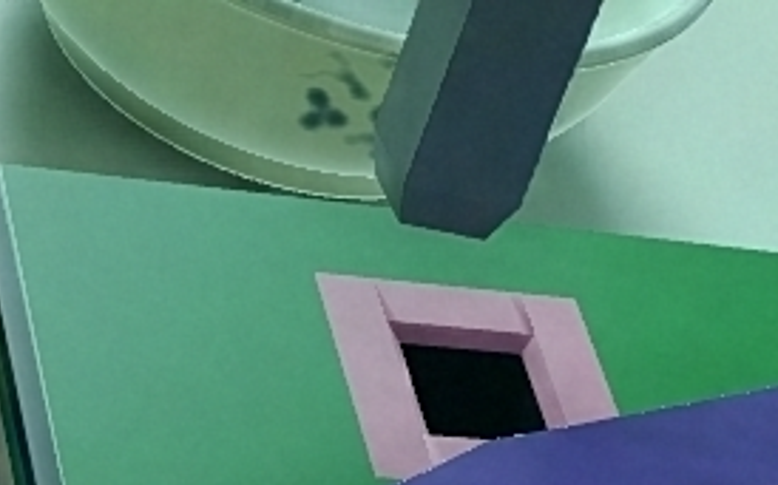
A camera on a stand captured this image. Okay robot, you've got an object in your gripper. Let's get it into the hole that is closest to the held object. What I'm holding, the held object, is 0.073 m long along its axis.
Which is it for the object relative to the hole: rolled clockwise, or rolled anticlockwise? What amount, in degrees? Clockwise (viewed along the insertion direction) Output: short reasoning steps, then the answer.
Across its bottom, its midline runs from [380, 200] to [478, 220]
Matched to the hole, that would run from [381, 200] to [477, 219]
So it's rolled about 2° clockwise
=> Clockwise, 2°
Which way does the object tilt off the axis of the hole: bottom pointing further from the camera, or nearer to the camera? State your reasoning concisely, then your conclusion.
If it were straight, the object would be seen about 55° from end-on
It's seen about 67° from end-on
Its top leans 67 - 55 = 12° further from the camera, so its bottom points nearer to the camera
=> Nearer
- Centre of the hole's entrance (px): [480, 383]
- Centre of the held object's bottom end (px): [429, 210]
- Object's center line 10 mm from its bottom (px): [472, 98]
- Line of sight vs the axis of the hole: 52°
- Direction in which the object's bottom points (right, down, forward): [-0.37, 0.78, 0.50]
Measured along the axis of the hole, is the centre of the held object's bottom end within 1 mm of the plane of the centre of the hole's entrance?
No
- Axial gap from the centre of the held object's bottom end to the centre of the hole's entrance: 13.9 mm
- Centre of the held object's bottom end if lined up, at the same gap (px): [535, 256]
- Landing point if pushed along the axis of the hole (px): [378, 338]
